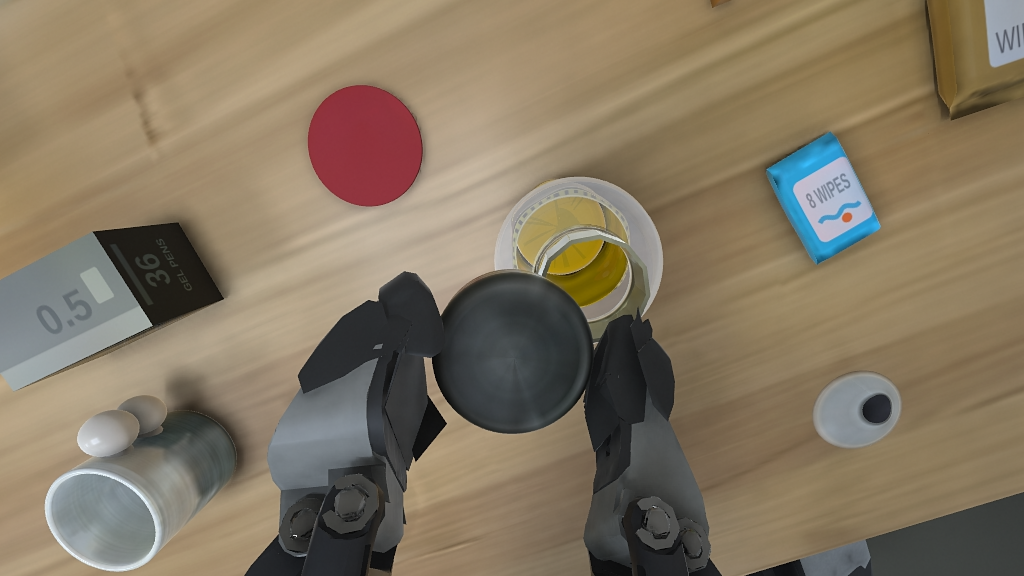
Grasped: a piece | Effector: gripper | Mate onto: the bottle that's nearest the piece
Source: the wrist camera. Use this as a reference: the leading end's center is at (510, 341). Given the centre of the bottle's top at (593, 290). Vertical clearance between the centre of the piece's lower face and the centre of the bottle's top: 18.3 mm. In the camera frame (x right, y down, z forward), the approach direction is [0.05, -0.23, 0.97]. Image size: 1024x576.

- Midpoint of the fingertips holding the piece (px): (516, 315)
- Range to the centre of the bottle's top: 14.4 cm
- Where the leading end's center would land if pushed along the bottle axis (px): (513, 321)
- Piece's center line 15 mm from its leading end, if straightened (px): (507, 361)

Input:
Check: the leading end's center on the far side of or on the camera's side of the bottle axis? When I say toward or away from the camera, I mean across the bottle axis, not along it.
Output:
Far side

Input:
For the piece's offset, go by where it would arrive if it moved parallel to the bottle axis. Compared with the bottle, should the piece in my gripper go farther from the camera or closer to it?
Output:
It should go closer to the camera.

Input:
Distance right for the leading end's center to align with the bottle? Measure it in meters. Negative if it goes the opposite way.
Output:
0.0269

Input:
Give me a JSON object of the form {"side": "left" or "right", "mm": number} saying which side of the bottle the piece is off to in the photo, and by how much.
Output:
{"side": "left", "mm": 26.9}

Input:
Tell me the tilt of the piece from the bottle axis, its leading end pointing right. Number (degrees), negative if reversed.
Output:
-7

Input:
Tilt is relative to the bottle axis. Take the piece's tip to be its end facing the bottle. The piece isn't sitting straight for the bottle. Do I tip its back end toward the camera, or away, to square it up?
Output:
Away
